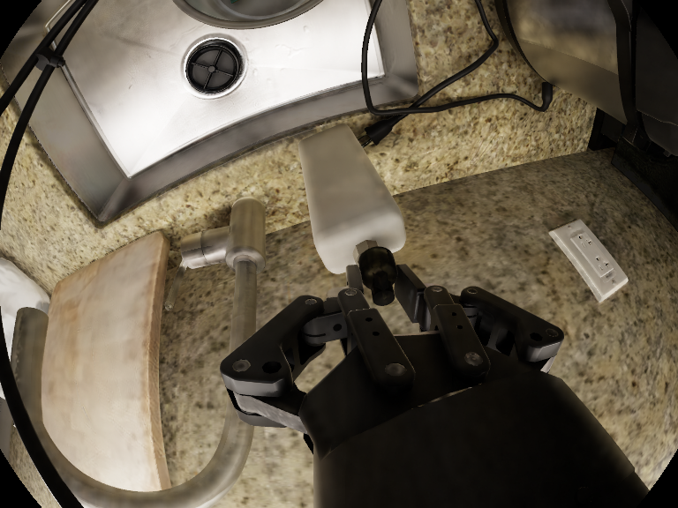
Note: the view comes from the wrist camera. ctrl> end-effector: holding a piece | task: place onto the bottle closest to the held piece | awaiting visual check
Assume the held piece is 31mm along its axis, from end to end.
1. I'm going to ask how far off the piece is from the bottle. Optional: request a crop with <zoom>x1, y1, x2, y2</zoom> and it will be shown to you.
<zoom>340, 210, 440, 310</zoom>
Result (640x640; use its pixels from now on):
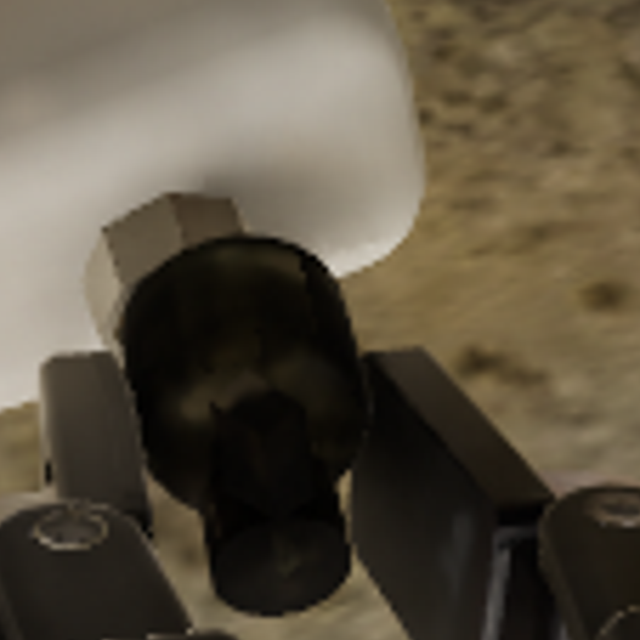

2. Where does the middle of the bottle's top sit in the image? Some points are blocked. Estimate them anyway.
(190, 318)

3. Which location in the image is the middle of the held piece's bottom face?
(233, 328)

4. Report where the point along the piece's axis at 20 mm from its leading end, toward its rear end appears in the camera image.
(264, 481)

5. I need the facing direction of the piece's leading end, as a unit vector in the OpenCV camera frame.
[-0.05, -0.69, 0.72]

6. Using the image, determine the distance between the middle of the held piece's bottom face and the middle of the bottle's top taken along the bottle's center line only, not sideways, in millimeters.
6.2

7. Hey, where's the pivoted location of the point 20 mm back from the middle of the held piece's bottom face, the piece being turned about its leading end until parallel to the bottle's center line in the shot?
(290, 485)

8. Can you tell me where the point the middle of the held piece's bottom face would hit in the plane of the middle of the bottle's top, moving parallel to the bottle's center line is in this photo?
(217, 283)

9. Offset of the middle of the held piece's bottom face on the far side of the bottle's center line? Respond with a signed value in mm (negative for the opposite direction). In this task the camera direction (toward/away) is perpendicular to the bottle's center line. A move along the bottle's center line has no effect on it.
-3.9

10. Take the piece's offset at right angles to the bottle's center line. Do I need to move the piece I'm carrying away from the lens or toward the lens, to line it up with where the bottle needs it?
I need to move it away from the lens.

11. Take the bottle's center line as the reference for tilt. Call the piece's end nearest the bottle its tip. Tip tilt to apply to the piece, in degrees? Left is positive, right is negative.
+6.1°

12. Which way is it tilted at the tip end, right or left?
right

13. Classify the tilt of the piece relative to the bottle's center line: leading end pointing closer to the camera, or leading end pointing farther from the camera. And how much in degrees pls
5.2° farther

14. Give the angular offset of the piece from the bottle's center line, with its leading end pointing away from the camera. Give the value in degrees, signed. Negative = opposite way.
+5.2

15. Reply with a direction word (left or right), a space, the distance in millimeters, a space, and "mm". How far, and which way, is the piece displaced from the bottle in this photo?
right 3.9 mm

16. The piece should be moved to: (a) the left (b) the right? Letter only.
a

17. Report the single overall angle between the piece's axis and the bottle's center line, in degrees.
8.0
